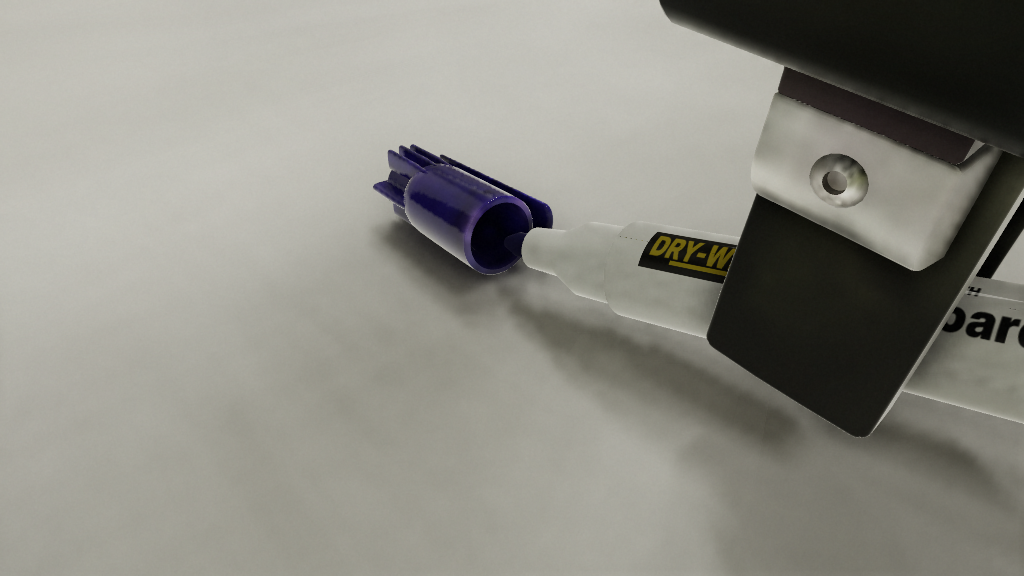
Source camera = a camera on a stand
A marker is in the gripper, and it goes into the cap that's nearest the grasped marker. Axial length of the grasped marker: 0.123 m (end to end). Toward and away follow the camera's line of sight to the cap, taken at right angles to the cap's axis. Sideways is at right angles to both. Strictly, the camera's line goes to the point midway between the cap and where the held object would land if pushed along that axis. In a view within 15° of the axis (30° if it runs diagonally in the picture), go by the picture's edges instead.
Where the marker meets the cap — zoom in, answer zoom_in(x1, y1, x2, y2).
zoom_in(440, 150, 630, 340)
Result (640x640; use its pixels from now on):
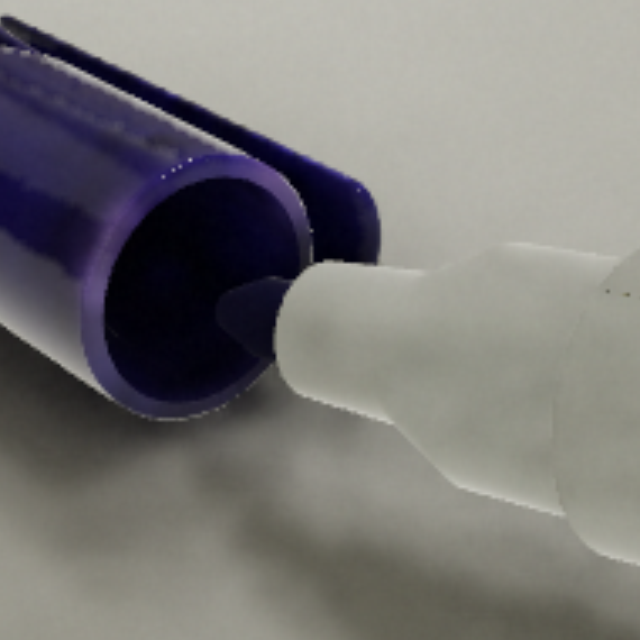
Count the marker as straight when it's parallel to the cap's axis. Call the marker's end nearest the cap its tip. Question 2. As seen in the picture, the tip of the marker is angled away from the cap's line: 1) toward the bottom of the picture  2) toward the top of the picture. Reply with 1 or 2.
1
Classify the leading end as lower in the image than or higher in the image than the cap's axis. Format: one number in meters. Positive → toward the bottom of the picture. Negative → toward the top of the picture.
0.000
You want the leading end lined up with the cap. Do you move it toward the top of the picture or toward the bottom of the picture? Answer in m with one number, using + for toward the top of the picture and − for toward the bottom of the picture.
0.000
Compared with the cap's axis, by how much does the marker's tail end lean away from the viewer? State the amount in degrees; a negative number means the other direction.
3
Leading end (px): x=221, y=307
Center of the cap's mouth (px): x=203, y=291
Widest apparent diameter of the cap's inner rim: 240 px
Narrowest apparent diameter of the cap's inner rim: 179 px
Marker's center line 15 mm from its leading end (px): x=431, y=352
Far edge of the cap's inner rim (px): x=278, y=335
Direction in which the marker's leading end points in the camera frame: [-0.71, -0.19, 0.68]
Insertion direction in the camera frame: [-0.58, -0.38, 0.72]
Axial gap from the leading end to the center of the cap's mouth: 0.002 m
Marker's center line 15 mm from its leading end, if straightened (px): x=394, y=409
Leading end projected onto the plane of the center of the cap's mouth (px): x=197, y=293
